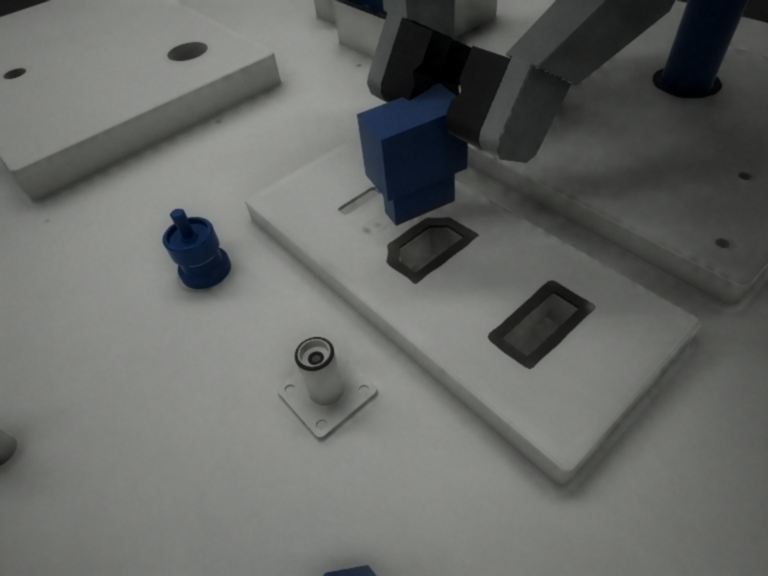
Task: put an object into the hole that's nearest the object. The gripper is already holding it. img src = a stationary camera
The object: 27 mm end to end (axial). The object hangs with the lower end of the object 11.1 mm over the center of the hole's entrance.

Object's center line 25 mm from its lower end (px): (412, 117)
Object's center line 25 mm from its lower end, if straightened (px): (414, 117)
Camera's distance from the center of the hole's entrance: 13.9 cm
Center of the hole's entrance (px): (427, 244)
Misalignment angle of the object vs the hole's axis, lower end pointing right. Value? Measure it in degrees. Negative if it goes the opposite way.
0.9
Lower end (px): (418, 204)
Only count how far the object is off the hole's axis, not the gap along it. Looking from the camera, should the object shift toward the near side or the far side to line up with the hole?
Near side
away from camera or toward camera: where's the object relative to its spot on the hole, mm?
away from camera, 3.5 mm
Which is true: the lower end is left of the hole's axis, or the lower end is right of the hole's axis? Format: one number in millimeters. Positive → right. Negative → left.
-2.1
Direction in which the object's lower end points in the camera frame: [0.10, 0.64, 0.76]
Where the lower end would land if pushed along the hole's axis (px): (419, 235)
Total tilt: 0.9°
